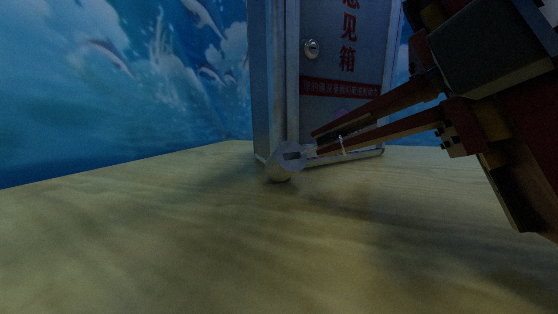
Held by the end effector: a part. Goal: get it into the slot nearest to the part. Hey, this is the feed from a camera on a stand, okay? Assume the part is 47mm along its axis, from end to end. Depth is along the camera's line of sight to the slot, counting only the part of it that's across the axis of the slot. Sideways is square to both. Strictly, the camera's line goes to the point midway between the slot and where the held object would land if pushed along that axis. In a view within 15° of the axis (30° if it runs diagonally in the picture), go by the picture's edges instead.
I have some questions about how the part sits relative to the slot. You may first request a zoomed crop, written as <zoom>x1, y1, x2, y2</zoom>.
<zoom>240, 90, 360, 210</zoom>
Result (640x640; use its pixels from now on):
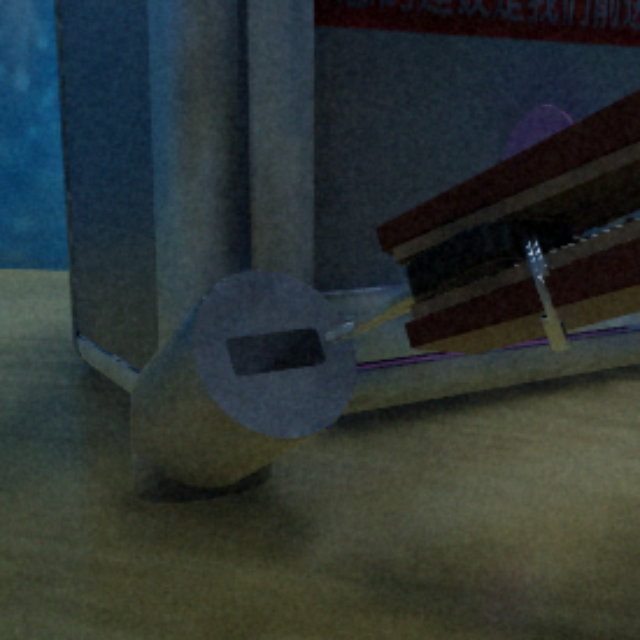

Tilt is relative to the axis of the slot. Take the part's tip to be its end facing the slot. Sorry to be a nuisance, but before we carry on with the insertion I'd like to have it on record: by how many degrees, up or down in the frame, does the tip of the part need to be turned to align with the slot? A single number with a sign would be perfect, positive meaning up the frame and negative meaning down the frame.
-9°

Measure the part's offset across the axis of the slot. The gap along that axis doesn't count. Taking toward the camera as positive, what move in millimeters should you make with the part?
7 mm

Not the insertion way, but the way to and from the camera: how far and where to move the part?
7 mm closer to the camera

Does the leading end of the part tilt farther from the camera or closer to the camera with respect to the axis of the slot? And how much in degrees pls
Closer, 9 degrees

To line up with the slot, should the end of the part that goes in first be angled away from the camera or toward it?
away
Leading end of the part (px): (324, 342)
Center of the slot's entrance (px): (276, 351)
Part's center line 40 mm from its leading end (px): (519, 247)
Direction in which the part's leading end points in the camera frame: [-0.53, 0.30, 0.79]
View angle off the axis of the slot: 33 degrees
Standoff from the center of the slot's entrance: 0.3 cm
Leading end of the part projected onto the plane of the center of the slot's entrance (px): (318, 347)
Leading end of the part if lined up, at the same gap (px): (283, 345)
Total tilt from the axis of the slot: 12 degrees
